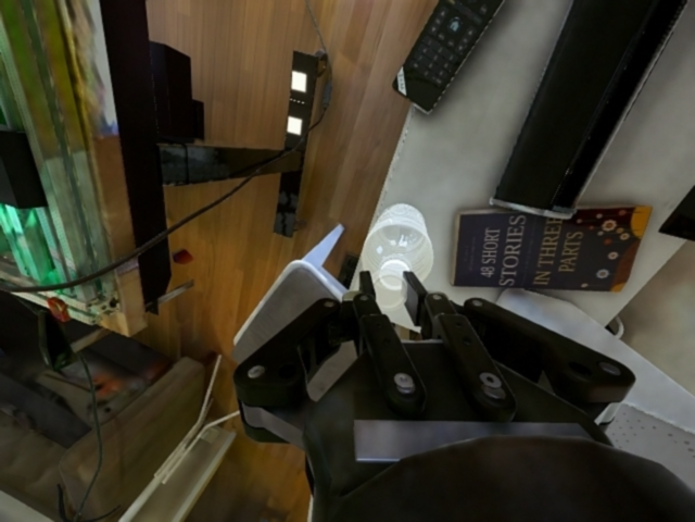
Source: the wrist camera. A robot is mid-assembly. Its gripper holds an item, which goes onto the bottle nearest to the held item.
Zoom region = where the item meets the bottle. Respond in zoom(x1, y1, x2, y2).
zoom(330, 240, 440, 350)
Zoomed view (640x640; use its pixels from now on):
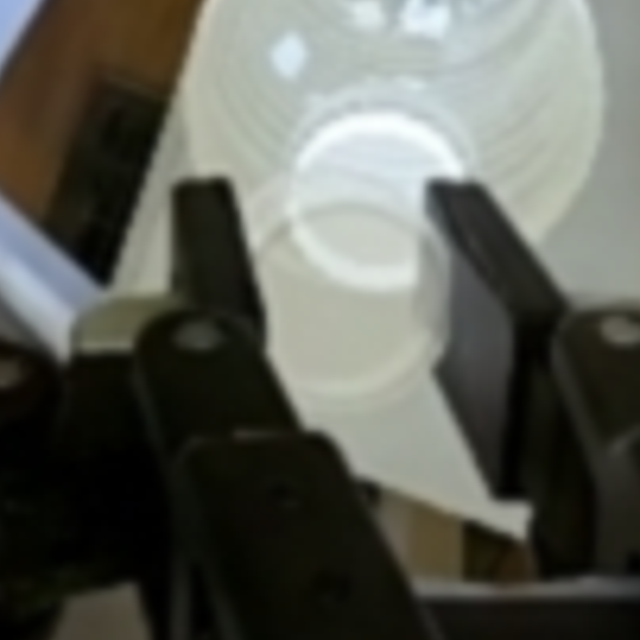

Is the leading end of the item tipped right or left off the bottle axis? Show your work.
Leading end at [325, 276]
10 mm back along its center line: [341, 301]
If it were straight, that would be at [318, 315]
The difference has a component of 20.7 px right
At about 8.85 px/mm, that's 20.7 / 8.85 = 2.3 mm
Its tail end leans asin(2.3 / 10) = 13° that way, so its leading end points left
So: left

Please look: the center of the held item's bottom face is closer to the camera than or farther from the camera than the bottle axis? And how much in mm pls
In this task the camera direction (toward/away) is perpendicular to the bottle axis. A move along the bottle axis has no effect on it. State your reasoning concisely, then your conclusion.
Leading end at [325, 276], bottle at [375, 212]
Gap along the axis ≈ 7.9 mm
Pushed straight on, it lands at [330, 248]
Its miss has a component of 43.0 px farther from the camera
Scale that way ≈ 7.19 px/mm
Offset = 43.0 / 7.19 = 6.0 mm
So: farther, 6.0 mm
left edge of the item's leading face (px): [212, 264]
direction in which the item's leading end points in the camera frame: [-0.02, -0.18, 0.98]
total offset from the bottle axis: 7.7 mm
